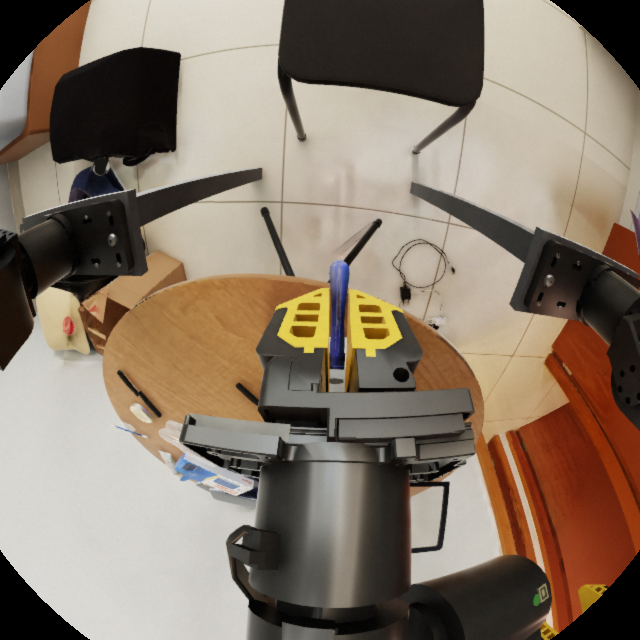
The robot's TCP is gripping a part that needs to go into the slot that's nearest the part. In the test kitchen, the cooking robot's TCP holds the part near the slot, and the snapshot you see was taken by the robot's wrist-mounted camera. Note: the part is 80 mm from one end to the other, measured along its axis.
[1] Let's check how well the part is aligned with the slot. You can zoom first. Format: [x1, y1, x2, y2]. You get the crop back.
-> [270, 310, 370, 410]
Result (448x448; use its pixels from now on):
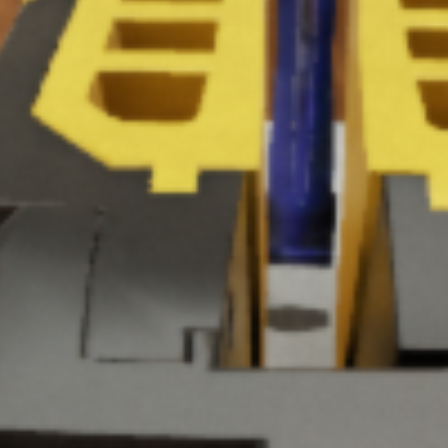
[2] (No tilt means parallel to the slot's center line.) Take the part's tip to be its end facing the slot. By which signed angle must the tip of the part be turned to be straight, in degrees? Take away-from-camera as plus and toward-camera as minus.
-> -2°
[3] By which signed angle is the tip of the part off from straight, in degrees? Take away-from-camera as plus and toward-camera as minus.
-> +2°
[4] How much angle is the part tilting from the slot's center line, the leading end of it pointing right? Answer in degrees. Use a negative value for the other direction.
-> 0
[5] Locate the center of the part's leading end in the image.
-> [297, 260]
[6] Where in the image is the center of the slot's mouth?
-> [291, 319]
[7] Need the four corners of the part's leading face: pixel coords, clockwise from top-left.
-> [262, 252], [333, 254], [333, 268], [261, 265]
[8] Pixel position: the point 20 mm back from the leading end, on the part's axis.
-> [301, 165]
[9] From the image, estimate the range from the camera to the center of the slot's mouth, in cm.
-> 20.2 cm
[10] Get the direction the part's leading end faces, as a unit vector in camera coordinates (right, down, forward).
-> [0.01, 0.81, 0.58]
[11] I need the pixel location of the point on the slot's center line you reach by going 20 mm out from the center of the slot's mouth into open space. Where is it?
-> [295, 229]
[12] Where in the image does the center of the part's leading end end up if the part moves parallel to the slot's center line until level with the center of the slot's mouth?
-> [294, 319]
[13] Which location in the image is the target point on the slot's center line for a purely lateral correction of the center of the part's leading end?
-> [294, 260]
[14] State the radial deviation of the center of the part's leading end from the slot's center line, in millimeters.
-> 1
